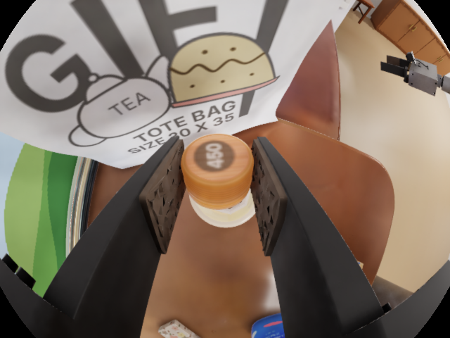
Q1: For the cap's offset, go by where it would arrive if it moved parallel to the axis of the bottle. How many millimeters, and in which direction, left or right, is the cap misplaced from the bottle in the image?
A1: 5.0 mm, left
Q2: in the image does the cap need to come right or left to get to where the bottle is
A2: right
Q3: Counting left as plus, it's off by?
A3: 5.0 mm
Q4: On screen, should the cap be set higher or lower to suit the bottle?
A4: lower
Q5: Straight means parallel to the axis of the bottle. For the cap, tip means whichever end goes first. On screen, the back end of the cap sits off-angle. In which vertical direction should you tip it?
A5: Down
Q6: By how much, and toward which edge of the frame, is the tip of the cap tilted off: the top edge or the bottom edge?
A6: 32° toward the bottom edge
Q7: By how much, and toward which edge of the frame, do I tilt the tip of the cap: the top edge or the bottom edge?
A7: 32° toward the top edge
